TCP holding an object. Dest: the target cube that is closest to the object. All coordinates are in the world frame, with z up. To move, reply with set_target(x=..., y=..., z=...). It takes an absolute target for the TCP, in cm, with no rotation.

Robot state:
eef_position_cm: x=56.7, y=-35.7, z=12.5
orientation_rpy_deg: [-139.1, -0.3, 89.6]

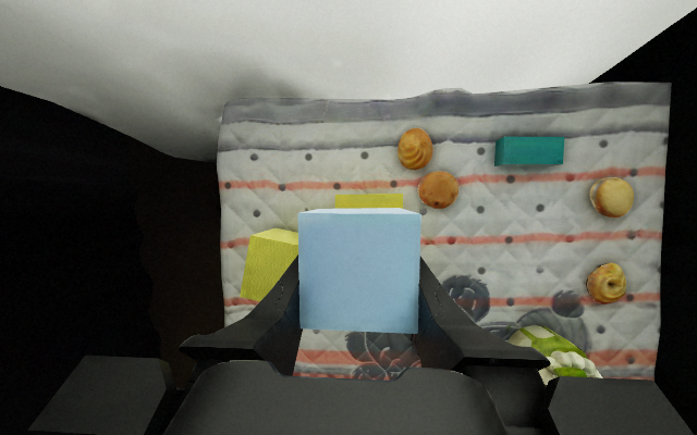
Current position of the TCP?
x=56.7, y=-35.7, z=12.5
